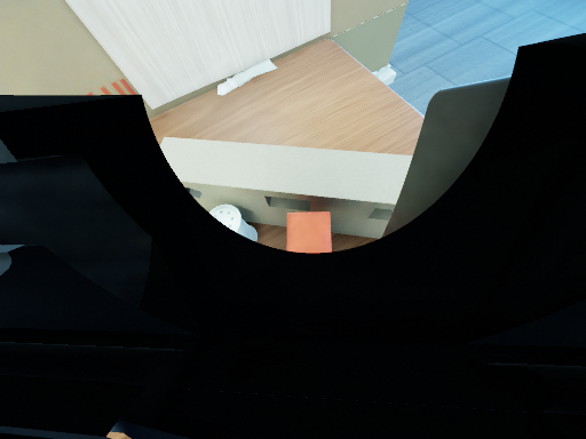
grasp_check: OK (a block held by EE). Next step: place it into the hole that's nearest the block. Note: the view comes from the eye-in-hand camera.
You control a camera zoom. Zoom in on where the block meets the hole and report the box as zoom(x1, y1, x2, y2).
zoom(210, 130, 390, 310)
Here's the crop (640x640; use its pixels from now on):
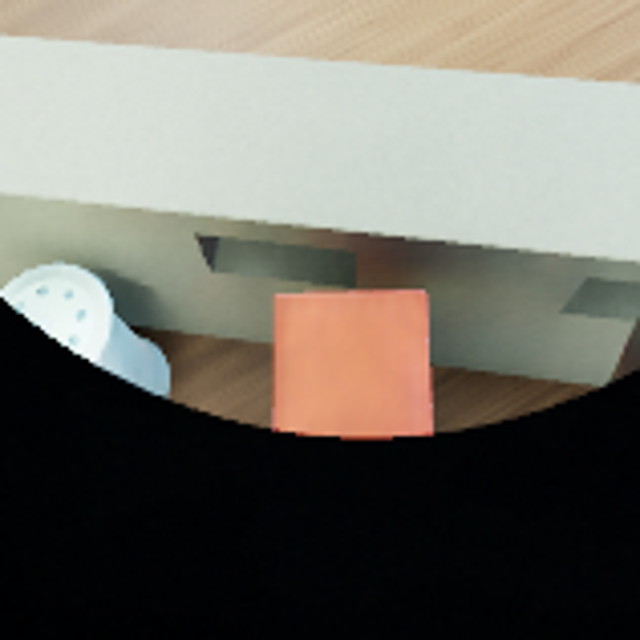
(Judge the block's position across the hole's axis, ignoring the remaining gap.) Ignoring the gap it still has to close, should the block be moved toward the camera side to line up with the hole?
No
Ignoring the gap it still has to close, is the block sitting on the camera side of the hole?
Yes
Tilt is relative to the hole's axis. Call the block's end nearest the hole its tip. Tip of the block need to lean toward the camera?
No
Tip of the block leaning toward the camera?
Yes
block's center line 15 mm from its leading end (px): (351, 376)
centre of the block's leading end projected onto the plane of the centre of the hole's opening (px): (355, 257)
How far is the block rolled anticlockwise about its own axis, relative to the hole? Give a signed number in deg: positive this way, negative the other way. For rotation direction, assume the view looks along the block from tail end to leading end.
0
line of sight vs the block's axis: 79°
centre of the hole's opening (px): (278, 262)
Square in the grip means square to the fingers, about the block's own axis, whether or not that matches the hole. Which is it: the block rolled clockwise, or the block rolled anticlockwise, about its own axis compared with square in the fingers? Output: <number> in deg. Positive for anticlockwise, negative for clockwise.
-2
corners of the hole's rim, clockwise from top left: (193, 233), (356, 251), (355, 288), (210, 271)
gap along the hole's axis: 8.7 mm
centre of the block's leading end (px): (349, 298)
